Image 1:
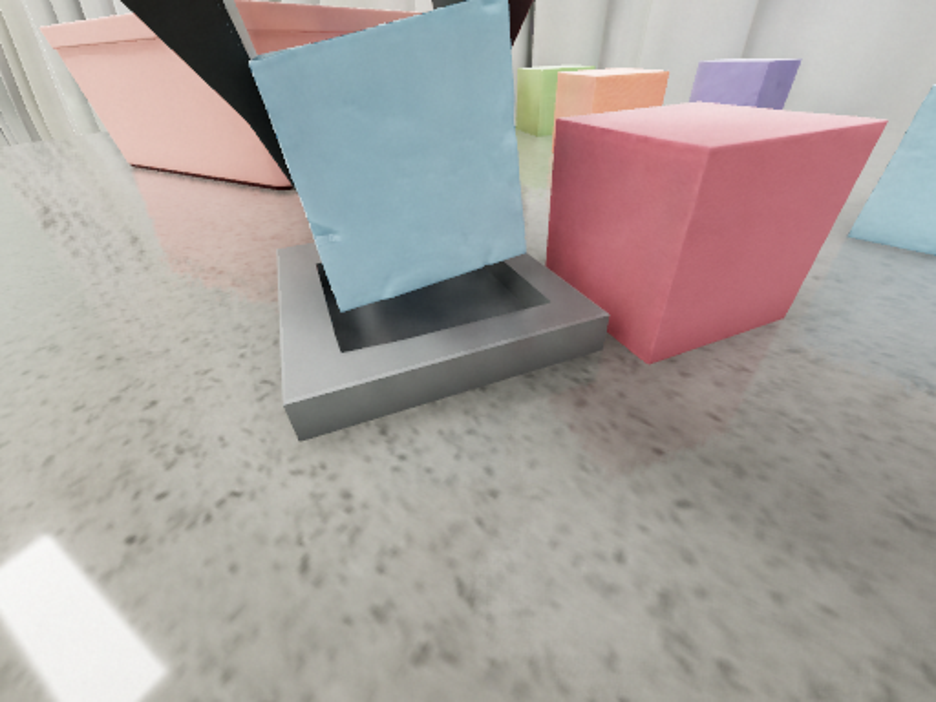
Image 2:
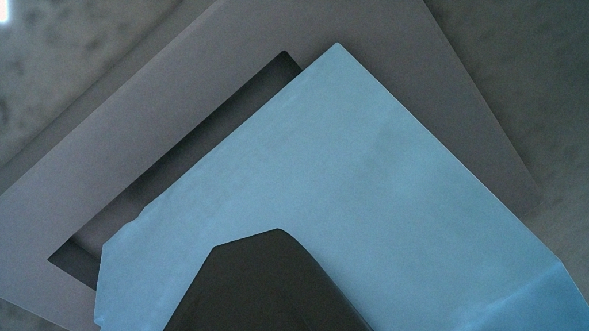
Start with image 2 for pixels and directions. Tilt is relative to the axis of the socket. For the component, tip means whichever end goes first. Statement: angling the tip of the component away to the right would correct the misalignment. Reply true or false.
false
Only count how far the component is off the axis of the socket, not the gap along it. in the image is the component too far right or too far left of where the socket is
too far right
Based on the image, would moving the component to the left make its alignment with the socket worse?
No
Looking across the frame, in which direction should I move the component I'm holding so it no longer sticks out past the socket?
To the left.
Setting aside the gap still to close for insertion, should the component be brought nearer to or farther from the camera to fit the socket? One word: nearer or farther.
farther
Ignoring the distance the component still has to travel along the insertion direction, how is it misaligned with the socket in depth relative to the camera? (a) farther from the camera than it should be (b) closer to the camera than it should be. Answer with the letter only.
b
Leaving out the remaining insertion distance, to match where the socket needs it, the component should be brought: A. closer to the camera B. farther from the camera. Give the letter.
B
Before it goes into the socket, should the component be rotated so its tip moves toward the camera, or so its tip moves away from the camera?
It should be rotated so its tip moves toward the camera.
